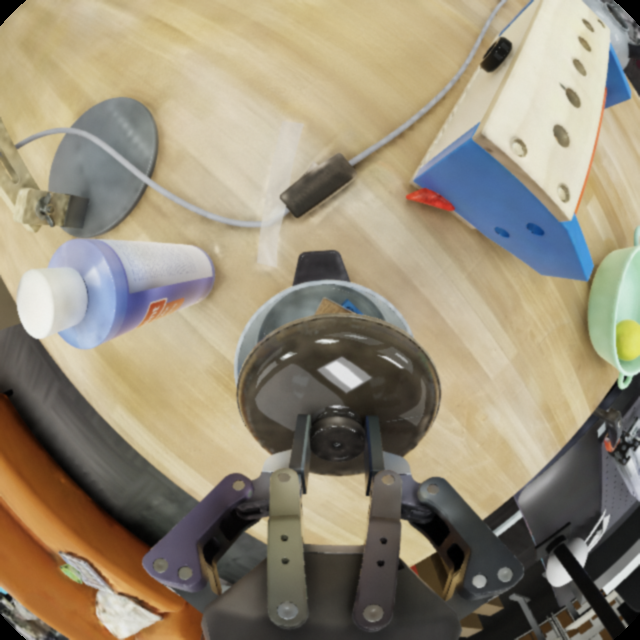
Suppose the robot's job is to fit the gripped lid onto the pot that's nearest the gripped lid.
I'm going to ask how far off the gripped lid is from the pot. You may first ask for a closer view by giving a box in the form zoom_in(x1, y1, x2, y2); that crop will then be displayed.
zoom_in(210, 190, 540, 520)
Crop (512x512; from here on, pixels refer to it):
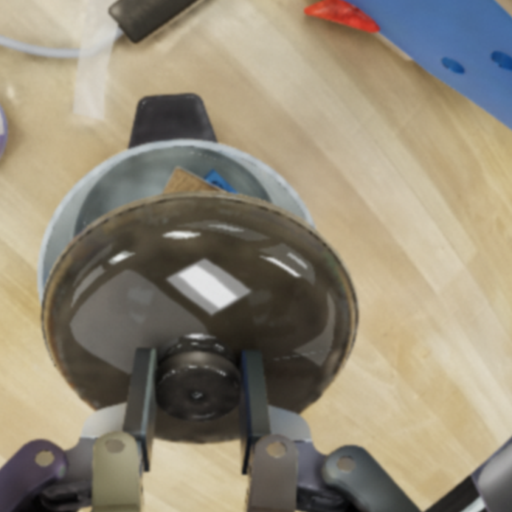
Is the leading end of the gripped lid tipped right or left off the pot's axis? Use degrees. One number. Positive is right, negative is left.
6
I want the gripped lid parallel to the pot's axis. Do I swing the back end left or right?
Right
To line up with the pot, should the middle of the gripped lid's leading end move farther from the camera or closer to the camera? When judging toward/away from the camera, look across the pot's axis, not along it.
Closer
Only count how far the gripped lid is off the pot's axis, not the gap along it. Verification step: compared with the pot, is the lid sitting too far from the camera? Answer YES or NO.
YES
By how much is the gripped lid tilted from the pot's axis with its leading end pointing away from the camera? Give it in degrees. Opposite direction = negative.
-12
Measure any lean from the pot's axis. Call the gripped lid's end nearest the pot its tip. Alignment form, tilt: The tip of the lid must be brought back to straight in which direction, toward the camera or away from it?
The tip must be brought back 12° away from the camera.
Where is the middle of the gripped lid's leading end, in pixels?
[200, 336]
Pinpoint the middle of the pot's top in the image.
[181, 288]
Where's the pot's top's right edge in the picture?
[324, 265]
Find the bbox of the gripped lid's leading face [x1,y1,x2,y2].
[44, 189, 357, 432]
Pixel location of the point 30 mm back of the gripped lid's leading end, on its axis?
[198, 393]
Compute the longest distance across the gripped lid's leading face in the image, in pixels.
313 px
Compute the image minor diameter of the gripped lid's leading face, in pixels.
243 px
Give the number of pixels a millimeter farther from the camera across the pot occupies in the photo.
2.2
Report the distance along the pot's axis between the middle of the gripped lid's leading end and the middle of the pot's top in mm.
20.5 mm
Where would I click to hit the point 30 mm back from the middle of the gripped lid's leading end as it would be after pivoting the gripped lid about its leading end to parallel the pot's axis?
[206, 378]
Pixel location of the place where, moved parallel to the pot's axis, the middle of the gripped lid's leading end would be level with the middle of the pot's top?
[196, 314]
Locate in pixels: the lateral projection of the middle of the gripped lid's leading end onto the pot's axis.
[184, 308]
